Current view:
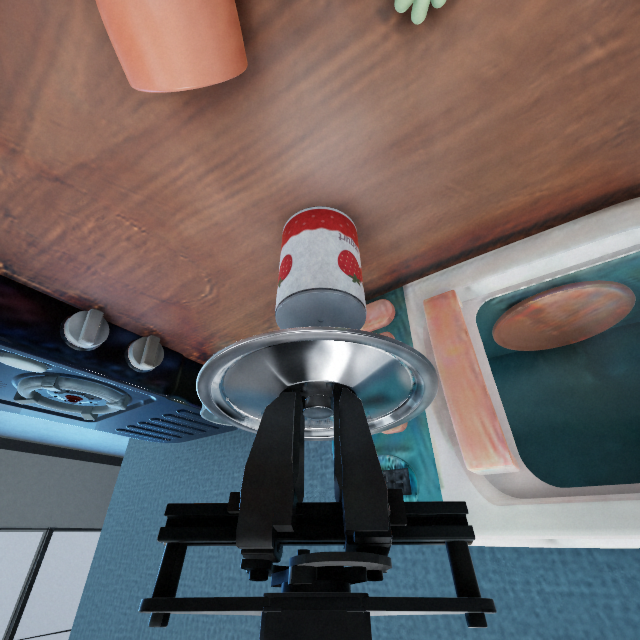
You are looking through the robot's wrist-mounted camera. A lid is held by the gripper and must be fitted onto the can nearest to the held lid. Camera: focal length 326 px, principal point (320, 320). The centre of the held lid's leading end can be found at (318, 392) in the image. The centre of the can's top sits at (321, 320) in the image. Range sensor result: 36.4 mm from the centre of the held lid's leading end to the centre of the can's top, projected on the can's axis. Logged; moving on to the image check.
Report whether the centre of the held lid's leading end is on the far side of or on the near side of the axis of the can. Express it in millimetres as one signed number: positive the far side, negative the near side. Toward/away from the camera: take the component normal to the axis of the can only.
0.8

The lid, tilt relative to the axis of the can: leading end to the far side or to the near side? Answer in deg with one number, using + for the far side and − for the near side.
6

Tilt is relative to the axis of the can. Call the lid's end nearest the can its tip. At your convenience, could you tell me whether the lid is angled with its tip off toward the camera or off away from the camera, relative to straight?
Away

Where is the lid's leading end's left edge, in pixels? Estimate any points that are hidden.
(219, 393)

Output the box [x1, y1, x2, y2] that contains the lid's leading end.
[217, 333, 418, 429]

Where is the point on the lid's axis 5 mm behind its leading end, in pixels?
(318, 403)

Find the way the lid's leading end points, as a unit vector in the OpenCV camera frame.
[-0.01, -0.77, 0.63]

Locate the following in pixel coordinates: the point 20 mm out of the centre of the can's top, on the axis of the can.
(321, 357)

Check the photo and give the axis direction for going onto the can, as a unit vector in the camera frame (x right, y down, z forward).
[-0.01, -0.83, 0.55]
